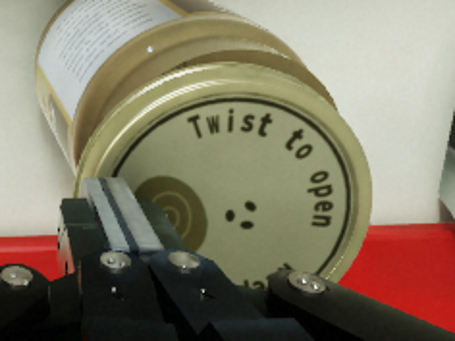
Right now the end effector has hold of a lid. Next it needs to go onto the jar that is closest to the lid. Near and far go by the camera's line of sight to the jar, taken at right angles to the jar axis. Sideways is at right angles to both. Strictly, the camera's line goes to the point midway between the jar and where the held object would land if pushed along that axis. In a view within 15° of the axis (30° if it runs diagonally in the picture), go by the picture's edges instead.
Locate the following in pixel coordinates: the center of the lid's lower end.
(213, 197)
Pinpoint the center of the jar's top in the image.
(223, 165)
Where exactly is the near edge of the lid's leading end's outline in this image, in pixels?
(123, 98)
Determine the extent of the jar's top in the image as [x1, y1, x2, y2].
[101, 49, 343, 268]
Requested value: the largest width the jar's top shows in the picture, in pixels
252 px
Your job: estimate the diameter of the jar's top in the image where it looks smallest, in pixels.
208 px
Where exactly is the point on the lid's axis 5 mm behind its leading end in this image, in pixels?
(220, 206)
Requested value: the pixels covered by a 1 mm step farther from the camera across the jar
3.2
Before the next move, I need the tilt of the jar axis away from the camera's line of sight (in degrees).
38 deg
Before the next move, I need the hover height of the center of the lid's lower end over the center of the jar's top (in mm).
8.0 mm
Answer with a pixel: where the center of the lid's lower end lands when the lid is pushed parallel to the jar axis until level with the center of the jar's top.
(200, 181)
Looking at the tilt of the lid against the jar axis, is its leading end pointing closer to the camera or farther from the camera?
Farther
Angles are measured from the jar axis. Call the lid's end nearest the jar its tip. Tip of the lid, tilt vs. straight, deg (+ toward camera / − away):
-7°
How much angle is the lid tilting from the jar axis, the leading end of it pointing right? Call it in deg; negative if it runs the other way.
0
